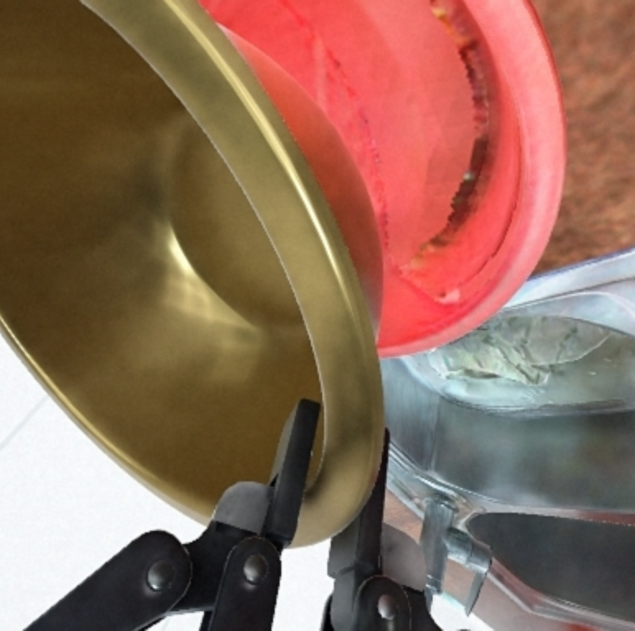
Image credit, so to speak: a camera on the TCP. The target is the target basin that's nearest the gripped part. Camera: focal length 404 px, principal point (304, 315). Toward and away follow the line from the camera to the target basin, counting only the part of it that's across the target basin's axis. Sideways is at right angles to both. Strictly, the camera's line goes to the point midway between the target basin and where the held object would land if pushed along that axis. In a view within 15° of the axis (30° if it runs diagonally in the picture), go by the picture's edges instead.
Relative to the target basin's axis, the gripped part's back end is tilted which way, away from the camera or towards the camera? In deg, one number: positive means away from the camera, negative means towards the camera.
-5

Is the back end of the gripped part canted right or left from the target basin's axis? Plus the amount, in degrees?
Left, 16 deg

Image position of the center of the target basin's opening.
(275, 206)

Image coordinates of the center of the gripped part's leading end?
(256, 225)

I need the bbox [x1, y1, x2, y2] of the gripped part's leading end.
[171, 93, 363, 326]

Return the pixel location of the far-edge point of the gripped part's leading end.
(211, 281)

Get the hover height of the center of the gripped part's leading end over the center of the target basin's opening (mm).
18.1 mm

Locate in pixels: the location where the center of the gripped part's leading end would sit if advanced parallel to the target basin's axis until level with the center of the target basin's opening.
(273, 204)
